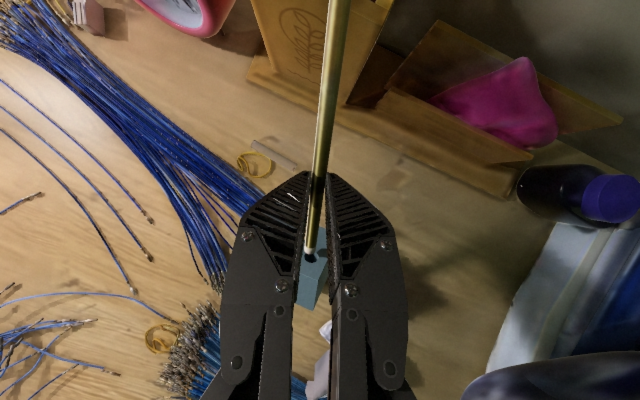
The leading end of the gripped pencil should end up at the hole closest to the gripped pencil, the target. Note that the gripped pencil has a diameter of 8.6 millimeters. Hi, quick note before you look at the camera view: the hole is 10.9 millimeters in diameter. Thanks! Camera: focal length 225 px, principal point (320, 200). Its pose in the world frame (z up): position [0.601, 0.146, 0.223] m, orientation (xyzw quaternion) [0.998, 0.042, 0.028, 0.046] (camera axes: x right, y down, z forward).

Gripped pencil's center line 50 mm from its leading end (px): (316, 195)
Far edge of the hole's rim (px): (312, 251)
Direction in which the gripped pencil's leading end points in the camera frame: [-0.11, 0.81, 0.57]
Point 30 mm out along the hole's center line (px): (314, 229)
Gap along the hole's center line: 5.0 mm
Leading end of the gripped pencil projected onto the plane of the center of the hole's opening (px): (309, 254)
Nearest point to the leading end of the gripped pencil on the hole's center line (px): (311, 252)
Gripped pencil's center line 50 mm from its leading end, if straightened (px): (315, 198)
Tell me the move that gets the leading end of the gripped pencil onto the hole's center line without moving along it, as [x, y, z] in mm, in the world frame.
[1.6, -1.0, 1.5]
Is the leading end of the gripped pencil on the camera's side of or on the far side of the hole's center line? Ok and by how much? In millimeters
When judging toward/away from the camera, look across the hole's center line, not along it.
Far side, 1.7 mm
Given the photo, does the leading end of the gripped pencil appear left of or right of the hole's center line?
Left
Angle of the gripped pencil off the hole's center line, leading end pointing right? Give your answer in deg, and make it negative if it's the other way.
0
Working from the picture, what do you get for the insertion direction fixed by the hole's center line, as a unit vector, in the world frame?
[0.00, -0.83, -0.55]
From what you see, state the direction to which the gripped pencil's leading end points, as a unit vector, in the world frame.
[-0.01, -0.87, -0.50]
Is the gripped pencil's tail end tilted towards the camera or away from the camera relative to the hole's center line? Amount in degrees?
Away, 4°
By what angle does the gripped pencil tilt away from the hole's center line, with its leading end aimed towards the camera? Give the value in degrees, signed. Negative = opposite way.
4
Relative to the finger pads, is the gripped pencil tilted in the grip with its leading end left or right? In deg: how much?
Left, 1°
